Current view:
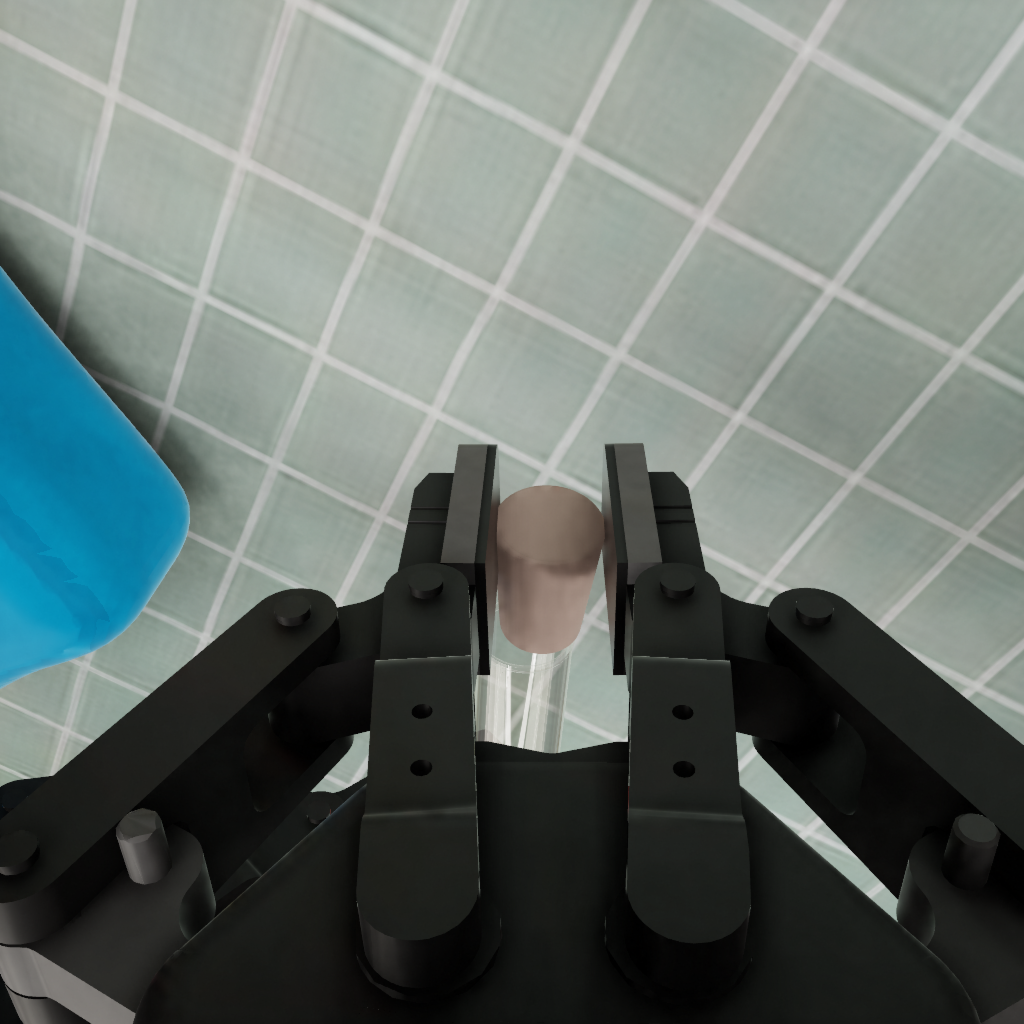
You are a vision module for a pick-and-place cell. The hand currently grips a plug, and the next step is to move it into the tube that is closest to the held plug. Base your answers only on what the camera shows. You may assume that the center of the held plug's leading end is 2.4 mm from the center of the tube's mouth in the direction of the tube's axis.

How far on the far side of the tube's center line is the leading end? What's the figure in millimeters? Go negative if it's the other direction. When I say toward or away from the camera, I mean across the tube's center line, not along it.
0

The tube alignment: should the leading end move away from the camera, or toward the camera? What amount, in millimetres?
0 mm

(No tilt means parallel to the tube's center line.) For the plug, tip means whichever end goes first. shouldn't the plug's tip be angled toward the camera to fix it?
yes

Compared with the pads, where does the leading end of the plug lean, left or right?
left

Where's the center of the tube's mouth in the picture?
(524, 632)

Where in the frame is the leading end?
(540, 623)

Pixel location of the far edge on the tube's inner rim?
(527, 602)

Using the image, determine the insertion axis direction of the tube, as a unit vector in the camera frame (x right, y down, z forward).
[-0.05, 0.78, 0.63]

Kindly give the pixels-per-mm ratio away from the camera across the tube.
3.7

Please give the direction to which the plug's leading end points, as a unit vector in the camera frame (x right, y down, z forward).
[-0.04, 0.70, 0.71]

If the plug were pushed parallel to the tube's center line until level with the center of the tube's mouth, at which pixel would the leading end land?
(539, 632)

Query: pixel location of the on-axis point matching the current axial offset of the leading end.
(525, 623)
